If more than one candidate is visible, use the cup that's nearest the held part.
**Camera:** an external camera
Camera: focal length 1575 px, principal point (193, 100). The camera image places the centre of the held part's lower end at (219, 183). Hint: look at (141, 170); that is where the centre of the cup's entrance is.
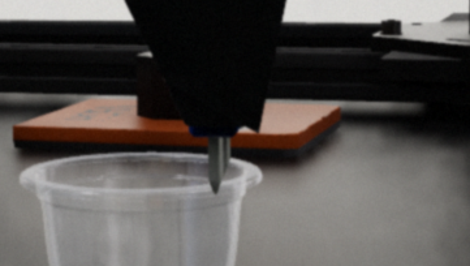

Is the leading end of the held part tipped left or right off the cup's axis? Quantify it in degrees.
0.5° right
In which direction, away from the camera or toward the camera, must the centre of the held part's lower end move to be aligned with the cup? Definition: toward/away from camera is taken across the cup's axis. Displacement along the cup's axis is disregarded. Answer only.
away
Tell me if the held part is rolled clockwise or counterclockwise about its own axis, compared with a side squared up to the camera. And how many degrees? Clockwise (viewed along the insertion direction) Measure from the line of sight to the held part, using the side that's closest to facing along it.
6.1° clockwise
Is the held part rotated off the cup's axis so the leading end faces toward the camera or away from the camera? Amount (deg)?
4.1° away
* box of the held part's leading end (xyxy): [210, 172, 228, 195]
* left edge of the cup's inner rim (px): (37, 171)
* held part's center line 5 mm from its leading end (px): (219, 154)
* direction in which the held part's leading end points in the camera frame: [0.02, 0.98, 0.19]
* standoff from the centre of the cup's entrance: 1 mm
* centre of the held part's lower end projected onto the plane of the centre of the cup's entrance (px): (220, 187)
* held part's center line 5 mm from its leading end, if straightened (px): (219, 154)
